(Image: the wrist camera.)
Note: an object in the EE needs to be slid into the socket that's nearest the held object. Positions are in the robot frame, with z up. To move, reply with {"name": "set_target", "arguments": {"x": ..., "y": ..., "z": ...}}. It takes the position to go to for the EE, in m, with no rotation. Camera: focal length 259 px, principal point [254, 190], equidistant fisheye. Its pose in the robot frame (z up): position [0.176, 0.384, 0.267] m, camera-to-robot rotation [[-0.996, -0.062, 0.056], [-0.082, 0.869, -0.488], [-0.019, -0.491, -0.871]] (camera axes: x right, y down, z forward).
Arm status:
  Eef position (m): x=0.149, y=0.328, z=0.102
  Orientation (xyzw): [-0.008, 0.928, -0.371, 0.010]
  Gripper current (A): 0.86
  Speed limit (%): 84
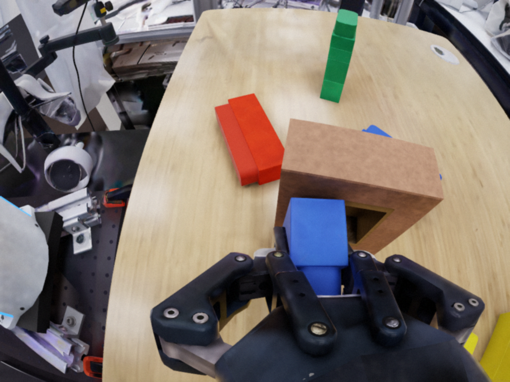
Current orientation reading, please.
[-0.008, 0.928, -0.371, 0.010]

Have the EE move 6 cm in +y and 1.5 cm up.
{"name": "set_target", "arguments": {"x": 0.149, "y": 0.388, "z": 0.117}}
